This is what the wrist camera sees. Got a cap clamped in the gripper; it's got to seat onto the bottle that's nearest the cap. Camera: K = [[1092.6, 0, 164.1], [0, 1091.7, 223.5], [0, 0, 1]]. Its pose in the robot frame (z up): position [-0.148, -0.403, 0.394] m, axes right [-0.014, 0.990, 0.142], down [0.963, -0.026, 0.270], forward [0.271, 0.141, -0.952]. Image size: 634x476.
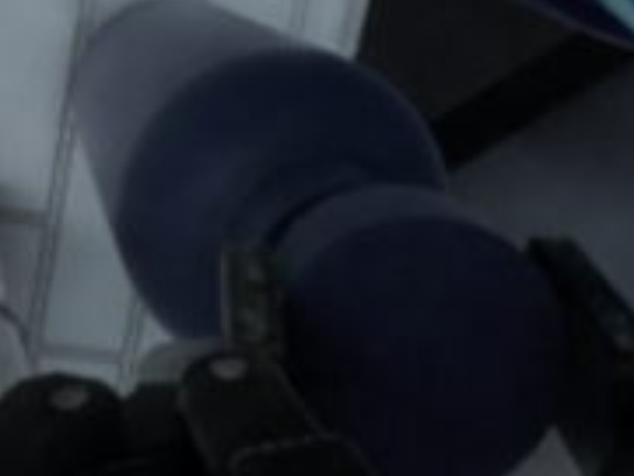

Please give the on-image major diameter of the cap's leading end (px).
263 px
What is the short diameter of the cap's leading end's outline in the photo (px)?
246 px
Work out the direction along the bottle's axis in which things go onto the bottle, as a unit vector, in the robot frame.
[0.00, 0.00, -1.00]
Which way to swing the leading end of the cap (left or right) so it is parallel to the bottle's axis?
Left
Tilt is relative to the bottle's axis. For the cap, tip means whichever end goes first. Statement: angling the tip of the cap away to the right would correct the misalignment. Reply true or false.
false
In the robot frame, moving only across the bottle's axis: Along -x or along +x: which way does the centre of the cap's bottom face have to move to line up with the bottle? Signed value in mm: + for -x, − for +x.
-0.9
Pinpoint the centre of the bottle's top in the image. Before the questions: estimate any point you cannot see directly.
(348, 286)
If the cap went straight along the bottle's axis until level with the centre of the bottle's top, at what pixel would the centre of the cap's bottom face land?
(357, 281)
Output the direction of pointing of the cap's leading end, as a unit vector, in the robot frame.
[0.06, 0.17, -0.98]
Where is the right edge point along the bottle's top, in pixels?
(448, 282)
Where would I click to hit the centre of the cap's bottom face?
(384, 310)
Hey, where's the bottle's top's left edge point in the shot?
(246, 291)
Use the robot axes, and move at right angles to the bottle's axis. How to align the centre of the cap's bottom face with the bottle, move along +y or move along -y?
-y
